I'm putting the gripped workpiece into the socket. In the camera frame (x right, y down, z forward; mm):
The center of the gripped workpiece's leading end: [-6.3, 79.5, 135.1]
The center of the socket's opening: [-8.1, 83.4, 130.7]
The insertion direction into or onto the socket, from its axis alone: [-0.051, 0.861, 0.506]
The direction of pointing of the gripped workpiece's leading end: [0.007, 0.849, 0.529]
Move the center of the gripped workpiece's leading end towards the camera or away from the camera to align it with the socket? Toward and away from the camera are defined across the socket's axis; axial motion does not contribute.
Towards
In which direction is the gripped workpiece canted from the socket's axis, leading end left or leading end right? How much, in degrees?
3° right
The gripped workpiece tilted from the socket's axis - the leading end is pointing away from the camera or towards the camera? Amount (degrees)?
1° away
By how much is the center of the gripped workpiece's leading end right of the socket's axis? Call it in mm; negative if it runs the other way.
+1.7
